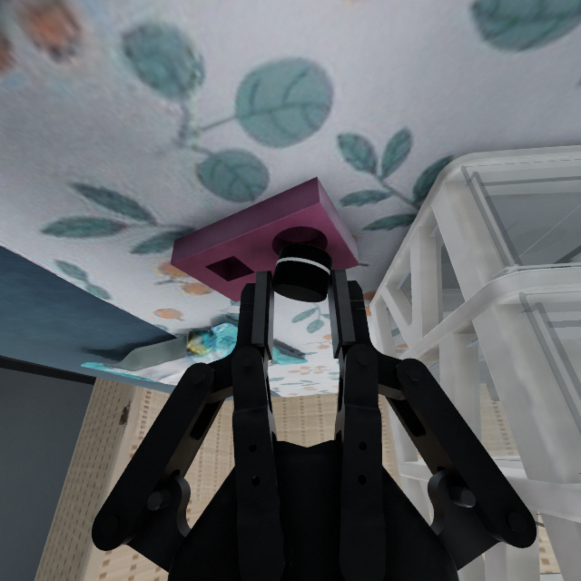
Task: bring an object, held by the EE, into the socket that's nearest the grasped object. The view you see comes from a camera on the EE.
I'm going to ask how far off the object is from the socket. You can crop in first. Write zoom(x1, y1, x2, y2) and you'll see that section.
zoom(240, 200, 380, 340)
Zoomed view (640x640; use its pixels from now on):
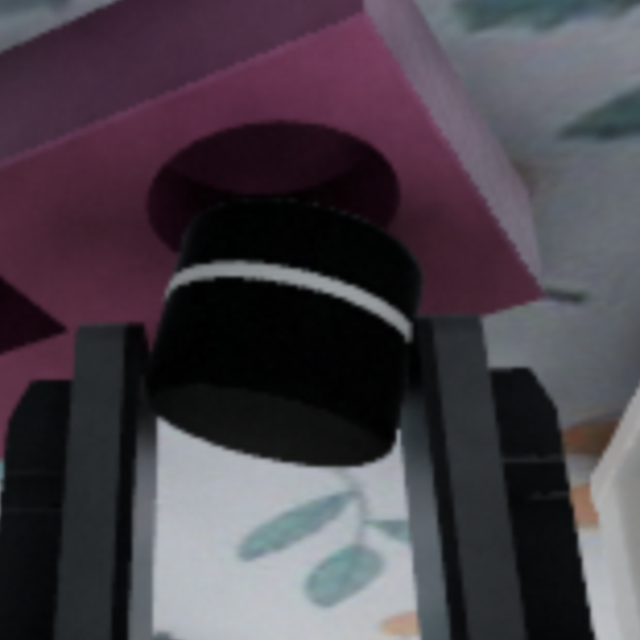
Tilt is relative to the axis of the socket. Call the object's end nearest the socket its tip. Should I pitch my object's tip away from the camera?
Yes.
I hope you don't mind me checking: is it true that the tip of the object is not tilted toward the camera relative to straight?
No
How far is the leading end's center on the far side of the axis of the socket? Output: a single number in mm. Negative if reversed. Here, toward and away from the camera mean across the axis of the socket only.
-1.3
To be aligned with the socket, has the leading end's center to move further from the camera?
yes
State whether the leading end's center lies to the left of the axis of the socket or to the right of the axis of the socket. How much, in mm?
3.4 mm right
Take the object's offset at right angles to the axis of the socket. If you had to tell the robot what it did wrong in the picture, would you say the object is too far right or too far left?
I'd say it's too far right.
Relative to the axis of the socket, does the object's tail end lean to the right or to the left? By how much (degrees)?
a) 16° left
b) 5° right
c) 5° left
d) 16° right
a
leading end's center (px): (306, 250)
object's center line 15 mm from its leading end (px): (277, 375)
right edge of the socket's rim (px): (400, 195)
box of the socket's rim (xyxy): [146, 121, 399, 276]
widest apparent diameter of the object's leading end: 241 px
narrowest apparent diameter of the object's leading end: 98 px
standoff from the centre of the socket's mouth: 7.4 mm
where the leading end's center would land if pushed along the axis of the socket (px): (302, 196)
